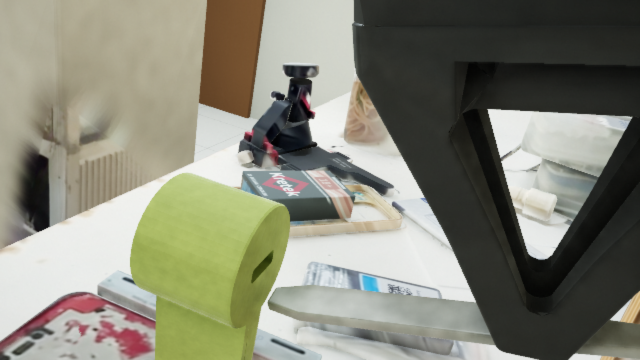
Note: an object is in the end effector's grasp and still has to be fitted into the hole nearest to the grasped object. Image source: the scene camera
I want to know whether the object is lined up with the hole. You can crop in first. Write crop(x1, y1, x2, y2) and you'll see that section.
crop(230, 170, 420, 360)
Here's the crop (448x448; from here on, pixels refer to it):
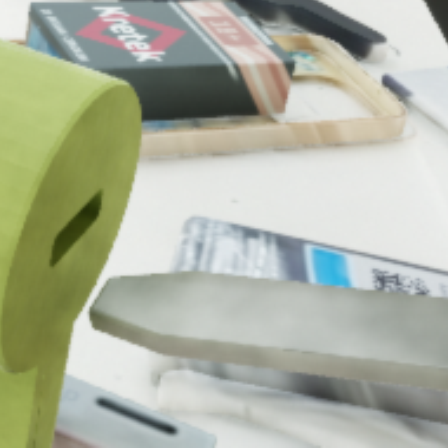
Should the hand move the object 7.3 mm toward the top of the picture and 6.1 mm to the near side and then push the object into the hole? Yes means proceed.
No. Tilt the object's back end 13° toward the bottom of the picture and 13° to the far side, pivoting on its leading end. Twist it 11° clockwise, as seen from its back end. Then make that move, and guide it straight in.
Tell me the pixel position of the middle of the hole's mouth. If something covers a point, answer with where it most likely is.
(77, 226)
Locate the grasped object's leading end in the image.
(98, 302)
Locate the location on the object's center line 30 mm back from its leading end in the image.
(337, 329)
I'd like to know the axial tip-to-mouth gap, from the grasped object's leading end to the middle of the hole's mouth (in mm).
4.1 mm
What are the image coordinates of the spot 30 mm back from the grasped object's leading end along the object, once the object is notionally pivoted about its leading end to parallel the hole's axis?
(333, 395)
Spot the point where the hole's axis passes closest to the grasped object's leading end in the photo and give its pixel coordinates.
(108, 238)
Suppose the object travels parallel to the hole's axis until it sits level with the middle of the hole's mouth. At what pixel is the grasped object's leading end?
(68, 290)
